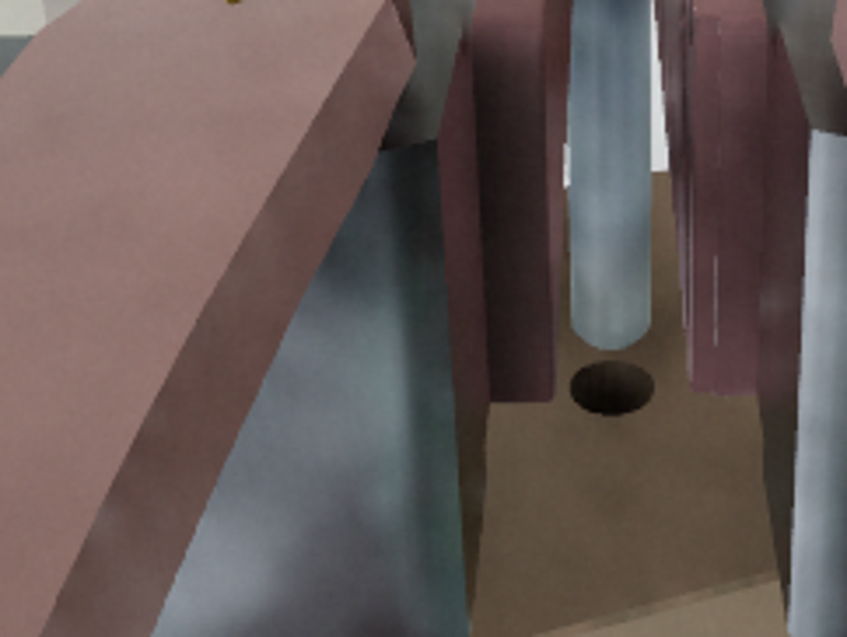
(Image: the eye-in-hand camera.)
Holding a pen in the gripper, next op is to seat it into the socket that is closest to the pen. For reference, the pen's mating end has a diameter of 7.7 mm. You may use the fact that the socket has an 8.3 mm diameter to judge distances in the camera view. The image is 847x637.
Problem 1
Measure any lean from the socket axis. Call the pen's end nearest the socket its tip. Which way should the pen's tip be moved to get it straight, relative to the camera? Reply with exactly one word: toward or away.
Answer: toward
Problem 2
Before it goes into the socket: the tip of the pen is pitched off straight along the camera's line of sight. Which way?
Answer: Away from the lens
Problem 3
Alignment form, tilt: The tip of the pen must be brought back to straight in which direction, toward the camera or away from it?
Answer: The tip must be brought back 4° toward the camera.
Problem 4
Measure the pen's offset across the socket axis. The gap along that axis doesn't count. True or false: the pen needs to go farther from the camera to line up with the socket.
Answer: False
